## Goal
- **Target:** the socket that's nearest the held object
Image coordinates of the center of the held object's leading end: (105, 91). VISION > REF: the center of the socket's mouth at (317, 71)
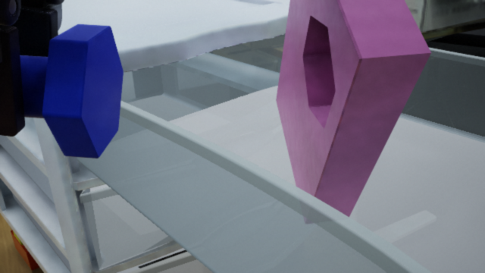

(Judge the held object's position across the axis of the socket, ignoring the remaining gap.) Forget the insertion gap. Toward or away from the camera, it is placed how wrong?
Too much toward the camera
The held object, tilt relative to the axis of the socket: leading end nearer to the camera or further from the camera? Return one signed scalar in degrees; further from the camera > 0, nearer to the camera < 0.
-9
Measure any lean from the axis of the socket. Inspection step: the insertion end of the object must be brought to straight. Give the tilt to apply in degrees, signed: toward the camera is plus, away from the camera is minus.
-9°
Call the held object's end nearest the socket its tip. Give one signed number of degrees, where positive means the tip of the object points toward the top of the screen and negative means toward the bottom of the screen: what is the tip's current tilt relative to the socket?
-8
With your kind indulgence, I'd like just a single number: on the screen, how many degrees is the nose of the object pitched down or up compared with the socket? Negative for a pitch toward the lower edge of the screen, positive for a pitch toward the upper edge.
-8°
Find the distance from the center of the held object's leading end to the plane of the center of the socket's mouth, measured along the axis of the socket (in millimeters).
87.5 mm
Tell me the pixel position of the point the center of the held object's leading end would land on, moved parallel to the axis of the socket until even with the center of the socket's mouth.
(334, 71)
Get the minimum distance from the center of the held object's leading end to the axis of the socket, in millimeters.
24.5 mm
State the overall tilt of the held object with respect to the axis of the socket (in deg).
12°
